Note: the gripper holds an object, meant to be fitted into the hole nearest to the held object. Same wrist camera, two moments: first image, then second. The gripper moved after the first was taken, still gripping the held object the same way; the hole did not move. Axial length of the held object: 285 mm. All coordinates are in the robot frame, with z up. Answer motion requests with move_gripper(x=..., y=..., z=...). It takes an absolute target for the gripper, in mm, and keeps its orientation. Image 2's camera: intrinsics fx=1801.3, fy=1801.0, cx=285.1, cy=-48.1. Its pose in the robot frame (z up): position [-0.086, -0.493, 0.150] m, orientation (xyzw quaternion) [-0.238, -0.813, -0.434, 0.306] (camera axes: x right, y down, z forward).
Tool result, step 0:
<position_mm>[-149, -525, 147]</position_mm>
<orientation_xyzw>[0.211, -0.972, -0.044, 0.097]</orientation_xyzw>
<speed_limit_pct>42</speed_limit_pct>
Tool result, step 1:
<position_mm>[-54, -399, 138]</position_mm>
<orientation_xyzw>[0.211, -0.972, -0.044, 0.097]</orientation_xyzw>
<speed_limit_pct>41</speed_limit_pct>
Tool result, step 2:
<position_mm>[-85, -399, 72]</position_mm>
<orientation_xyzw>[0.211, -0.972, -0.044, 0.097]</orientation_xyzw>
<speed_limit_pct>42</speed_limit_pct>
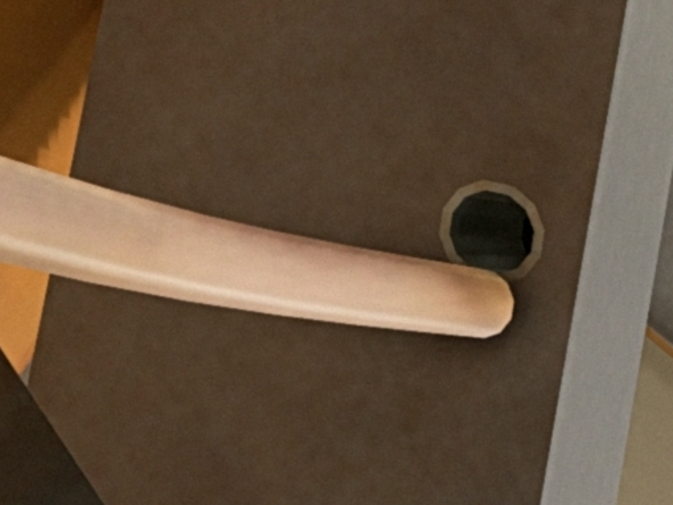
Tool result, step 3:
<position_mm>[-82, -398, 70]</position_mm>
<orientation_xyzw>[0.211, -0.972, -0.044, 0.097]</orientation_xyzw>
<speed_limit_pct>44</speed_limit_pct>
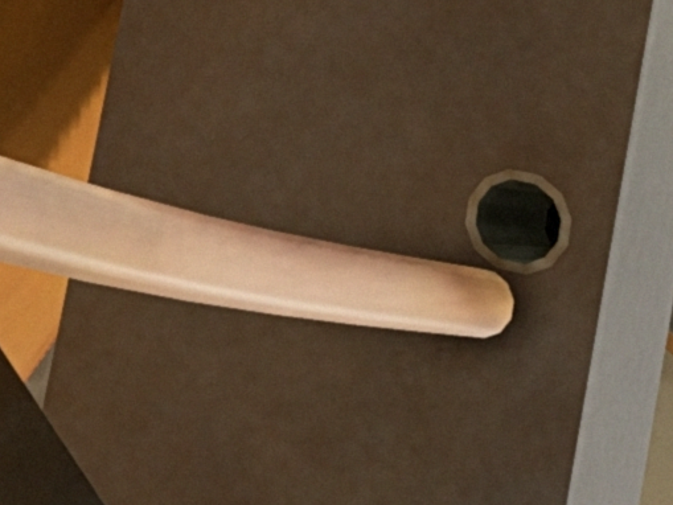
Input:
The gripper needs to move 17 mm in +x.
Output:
move_gripper(x=-65, y=-398, z=70)
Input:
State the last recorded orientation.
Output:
[0.211, -0.972, -0.044, 0.097]
